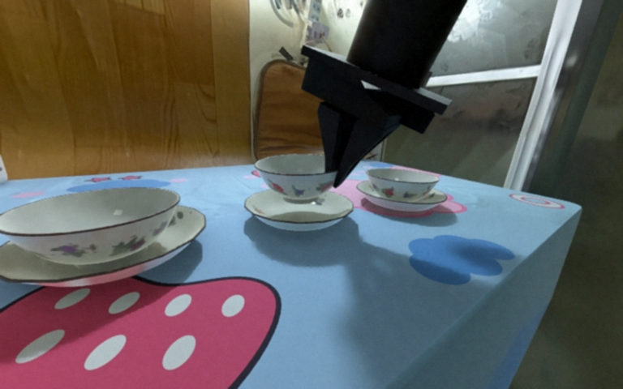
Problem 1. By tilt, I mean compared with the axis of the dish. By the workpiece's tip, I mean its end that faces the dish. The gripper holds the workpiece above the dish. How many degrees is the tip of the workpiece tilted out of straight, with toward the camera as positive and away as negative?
-4°
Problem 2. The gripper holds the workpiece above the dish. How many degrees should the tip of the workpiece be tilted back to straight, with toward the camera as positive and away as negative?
+4°
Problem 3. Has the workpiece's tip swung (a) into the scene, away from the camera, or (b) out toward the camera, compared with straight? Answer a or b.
a
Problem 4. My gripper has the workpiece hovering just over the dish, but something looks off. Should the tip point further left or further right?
Further left.
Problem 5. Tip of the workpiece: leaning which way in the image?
Right
